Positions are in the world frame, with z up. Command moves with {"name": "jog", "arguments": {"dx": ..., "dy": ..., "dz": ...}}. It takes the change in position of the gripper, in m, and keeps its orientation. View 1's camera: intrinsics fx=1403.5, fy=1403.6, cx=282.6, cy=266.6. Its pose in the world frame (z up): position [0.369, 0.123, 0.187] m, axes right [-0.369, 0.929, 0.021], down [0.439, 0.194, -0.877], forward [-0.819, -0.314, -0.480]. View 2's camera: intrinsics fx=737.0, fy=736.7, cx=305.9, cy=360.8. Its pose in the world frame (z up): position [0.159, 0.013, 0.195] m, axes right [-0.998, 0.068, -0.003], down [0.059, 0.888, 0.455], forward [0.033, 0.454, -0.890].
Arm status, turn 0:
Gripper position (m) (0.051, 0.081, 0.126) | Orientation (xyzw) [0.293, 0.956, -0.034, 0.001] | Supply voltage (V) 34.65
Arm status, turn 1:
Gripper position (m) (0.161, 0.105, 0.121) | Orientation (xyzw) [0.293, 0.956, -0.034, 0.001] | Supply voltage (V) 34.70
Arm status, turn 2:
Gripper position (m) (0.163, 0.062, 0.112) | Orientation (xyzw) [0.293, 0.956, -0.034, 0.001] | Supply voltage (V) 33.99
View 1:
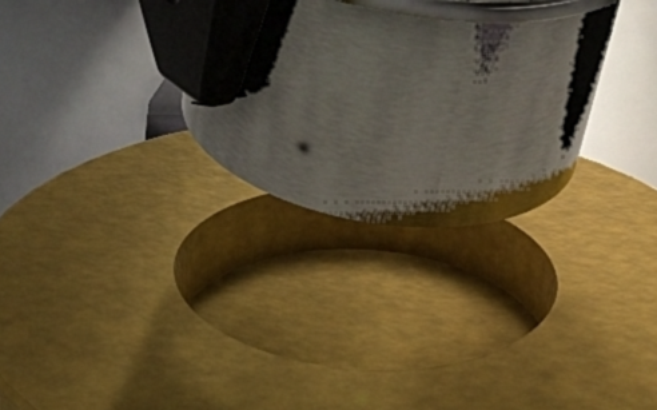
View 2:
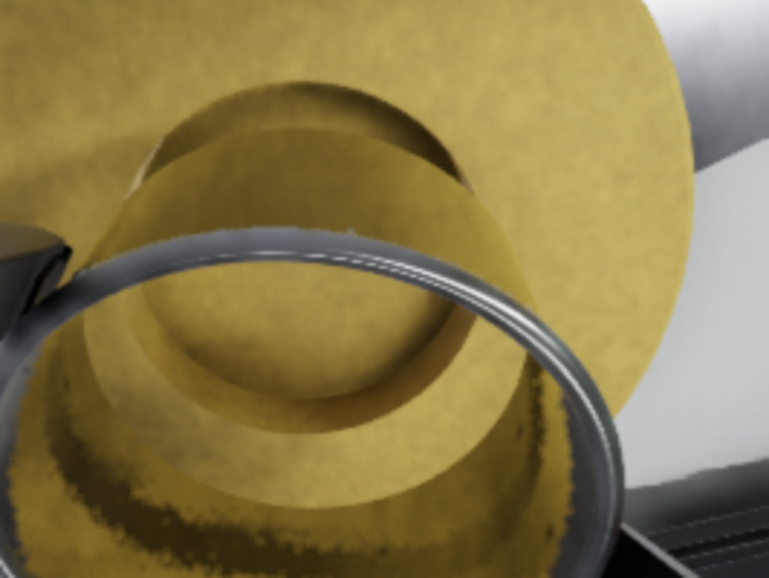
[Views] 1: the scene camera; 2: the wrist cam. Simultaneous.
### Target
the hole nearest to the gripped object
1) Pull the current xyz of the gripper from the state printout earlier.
(0.163, 0.062, 0.112)
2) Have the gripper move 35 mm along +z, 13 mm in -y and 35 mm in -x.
{"name": "jog", "arguments": {"dx": -0.035, "dy": -0.013, "dz": 0.035}}
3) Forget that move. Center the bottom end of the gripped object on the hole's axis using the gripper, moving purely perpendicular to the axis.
{"name": "jog", "arguments": {"dx": 0.001, "dy": -0.001, "dz": 0.000}}
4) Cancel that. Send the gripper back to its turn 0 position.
{"name": "jog", "arguments": {"dx": -0.112, "dy": 0.019, "dz": 0.014}}
